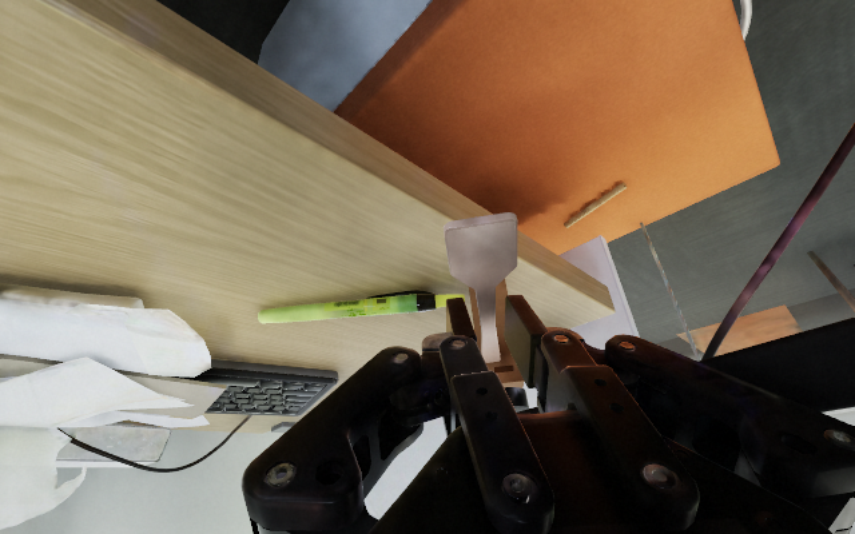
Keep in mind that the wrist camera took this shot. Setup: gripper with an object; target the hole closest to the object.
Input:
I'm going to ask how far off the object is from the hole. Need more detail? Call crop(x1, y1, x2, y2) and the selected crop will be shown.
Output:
crop(430, 270, 570, 410)
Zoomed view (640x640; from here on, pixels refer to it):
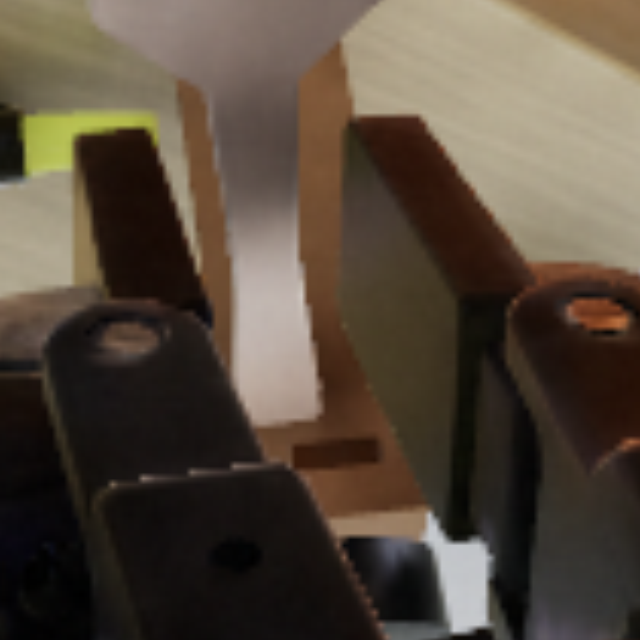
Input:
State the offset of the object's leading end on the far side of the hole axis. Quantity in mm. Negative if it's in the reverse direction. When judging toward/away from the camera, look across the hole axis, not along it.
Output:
5.0
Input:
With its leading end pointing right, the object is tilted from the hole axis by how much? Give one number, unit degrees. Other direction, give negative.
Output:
0
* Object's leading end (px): (277, 413)
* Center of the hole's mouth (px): (336, 453)
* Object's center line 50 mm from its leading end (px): (267, 287)
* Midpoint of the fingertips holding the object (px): (245, 214)
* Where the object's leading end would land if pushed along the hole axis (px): (277, 416)
